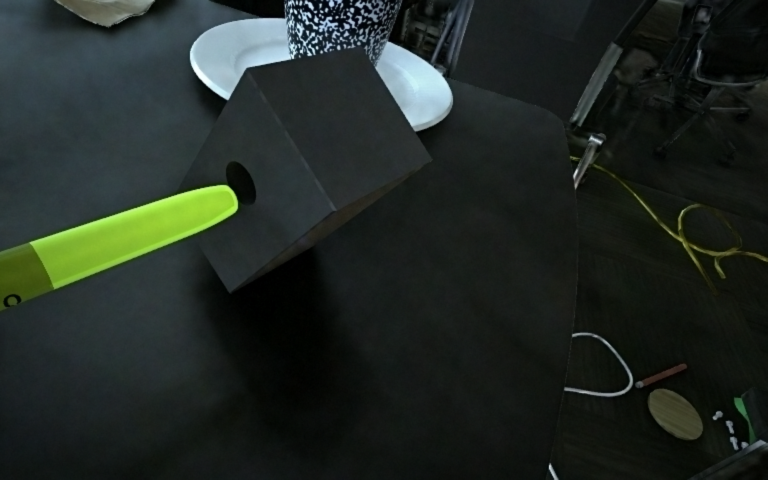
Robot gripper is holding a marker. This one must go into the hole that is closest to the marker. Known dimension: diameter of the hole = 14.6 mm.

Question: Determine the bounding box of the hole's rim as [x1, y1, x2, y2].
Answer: [225, 161, 256, 205]

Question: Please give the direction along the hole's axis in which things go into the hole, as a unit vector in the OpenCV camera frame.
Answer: [0.62, -0.41, 0.67]

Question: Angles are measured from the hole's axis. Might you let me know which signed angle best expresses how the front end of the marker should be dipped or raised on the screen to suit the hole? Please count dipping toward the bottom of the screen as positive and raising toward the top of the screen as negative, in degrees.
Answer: -2°

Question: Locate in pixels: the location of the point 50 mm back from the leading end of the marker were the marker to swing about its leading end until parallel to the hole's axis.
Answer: [52, 271]

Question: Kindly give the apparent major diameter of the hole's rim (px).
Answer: 48 px

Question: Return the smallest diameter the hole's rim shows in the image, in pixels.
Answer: 24 px

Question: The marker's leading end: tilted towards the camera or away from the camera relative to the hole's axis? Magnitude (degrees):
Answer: towards, 4°

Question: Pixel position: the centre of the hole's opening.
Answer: [240, 184]

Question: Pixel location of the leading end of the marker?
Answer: [231, 198]

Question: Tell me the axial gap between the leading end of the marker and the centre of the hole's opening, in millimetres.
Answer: 3.7 mm

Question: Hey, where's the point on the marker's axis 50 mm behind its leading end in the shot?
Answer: [46, 264]

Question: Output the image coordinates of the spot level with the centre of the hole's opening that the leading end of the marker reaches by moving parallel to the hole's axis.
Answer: [241, 193]

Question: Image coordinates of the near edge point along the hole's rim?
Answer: [252, 179]

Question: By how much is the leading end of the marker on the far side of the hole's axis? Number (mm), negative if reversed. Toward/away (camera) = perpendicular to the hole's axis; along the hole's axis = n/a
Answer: +2.3

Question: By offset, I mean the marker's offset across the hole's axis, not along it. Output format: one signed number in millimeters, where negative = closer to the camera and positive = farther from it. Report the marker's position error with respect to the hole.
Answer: 2.3

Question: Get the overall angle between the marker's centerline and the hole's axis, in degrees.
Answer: 5°
